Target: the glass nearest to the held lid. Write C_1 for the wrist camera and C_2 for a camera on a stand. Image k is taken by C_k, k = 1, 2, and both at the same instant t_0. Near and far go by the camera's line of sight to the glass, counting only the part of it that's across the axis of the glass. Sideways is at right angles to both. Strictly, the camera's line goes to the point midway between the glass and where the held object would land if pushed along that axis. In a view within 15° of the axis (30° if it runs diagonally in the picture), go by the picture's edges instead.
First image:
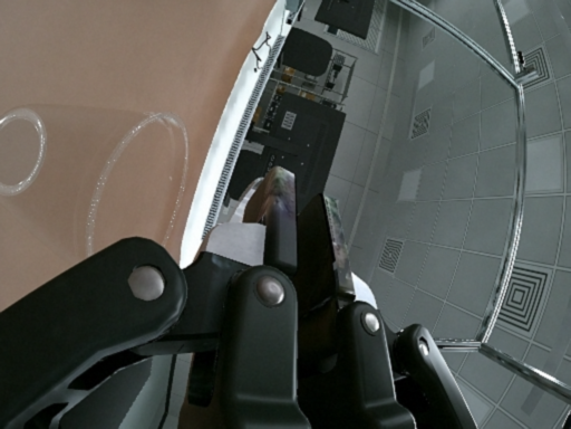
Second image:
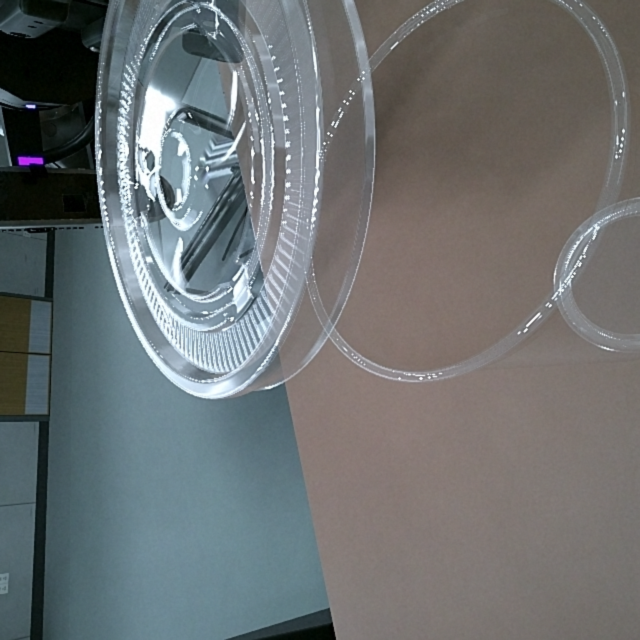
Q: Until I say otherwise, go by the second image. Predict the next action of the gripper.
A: Tilt the held lid's back end 12 degrees up in the image and 8 degrees away from the camera, pivoting on its leading end. Shift the held lid 12.9 mm up in the image and 15.4 mm toward the camera. Then guide it straight on.

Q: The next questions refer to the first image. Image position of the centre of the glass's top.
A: (151, 208)

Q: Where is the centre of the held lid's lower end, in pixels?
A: (218, 275)

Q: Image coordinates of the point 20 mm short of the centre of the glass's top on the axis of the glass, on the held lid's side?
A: (185, 220)

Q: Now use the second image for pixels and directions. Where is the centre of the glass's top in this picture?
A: (411, 186)

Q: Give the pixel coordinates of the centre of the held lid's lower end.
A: (215, 174)

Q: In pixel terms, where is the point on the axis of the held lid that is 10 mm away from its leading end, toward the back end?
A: (173, 171)

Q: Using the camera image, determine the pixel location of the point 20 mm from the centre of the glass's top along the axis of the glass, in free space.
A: (351, 161)

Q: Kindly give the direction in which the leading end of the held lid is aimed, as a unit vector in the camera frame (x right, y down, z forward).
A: [0.76, -0.13, 0.63]

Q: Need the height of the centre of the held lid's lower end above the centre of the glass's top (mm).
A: 44.3 mm

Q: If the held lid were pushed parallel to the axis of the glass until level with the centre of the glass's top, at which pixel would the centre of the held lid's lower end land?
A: (358, 220)

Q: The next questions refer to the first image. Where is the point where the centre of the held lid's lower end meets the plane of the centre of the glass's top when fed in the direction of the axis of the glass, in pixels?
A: (137, 245)

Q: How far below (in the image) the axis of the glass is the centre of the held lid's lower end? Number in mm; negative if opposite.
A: +20.0

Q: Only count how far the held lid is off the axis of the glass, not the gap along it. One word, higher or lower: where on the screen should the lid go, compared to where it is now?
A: higher

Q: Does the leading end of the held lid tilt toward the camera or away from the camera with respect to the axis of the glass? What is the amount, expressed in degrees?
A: Toward, 14 degrees

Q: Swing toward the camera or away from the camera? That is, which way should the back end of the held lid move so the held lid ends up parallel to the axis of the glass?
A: Toward
